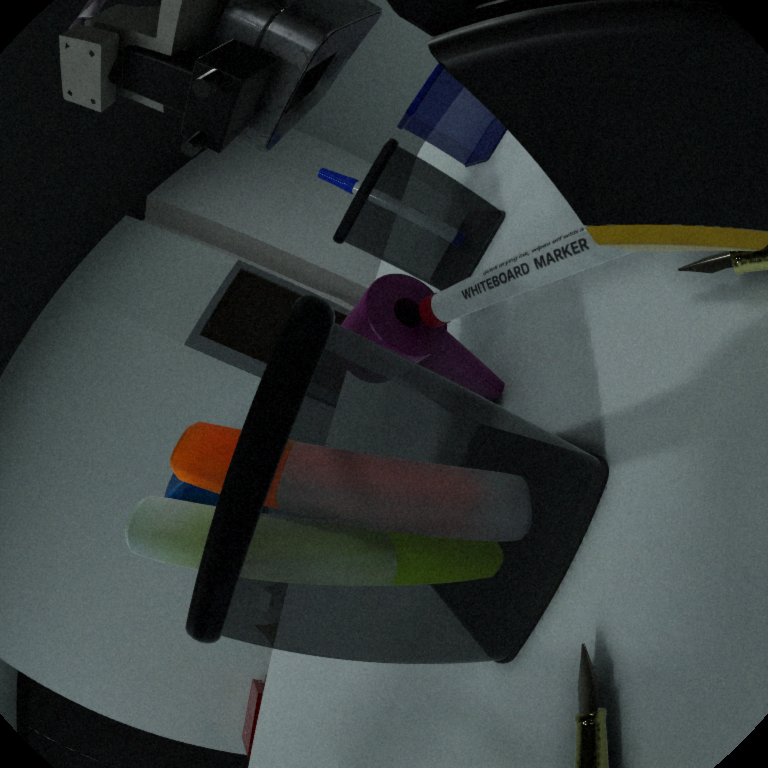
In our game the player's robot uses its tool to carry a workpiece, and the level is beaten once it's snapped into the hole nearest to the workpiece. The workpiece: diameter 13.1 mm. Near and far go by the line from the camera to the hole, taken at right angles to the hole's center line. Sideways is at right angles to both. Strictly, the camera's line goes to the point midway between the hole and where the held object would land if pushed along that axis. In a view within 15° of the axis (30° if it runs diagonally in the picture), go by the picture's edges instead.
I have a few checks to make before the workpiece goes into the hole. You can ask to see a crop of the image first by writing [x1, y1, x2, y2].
[380, 210, 540, 370]
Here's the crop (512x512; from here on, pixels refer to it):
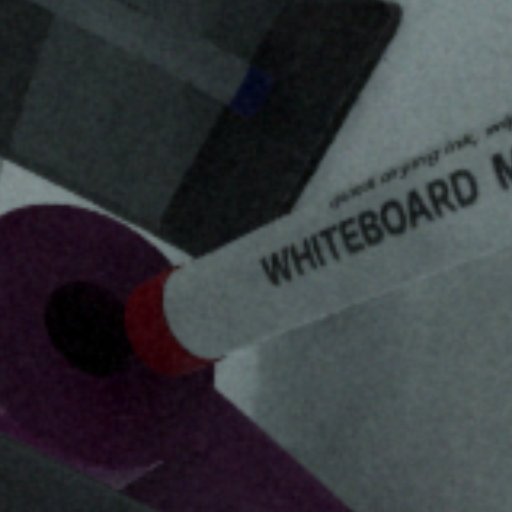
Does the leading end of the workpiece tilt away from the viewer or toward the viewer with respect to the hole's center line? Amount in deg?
0 deg
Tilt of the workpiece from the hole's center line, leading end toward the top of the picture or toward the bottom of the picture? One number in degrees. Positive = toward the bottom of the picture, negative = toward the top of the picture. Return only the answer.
-11
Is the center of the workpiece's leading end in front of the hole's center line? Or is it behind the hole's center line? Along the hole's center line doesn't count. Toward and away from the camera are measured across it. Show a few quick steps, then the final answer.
Leading end at x=162, y=329, hole at x=92, y=327
Gap along the axis ≈ 6.0 mm
Pushed straight in, it lands at x=139, y=348
Its miss has a component of 21.0 px away from the viewer
Scale that way ≈ 5.66 px/mm
Offset = 21.0 / 5.66 = 3.7 mm
Answer: Behind
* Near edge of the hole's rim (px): x=60, y=355
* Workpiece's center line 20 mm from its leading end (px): x=271, y=280
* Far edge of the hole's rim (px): x=122, y=302
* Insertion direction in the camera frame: [-0.42, 0.28, 0.87]
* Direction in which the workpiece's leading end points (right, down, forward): [-0.54, 0.13, 0.83]
